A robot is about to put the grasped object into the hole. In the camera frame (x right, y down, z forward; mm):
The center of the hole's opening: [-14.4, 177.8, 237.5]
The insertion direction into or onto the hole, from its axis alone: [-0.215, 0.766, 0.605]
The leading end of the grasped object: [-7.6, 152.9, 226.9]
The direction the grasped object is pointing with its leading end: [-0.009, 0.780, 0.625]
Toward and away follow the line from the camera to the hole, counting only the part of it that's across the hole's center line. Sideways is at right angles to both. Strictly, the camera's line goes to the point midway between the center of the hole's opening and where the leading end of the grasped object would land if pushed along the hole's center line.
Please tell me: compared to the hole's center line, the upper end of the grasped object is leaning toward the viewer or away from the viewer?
toward
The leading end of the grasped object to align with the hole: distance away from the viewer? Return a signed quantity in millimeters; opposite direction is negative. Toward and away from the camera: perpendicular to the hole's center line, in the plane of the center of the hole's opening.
-7
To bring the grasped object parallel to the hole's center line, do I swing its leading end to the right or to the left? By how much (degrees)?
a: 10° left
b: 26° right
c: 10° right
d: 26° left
a
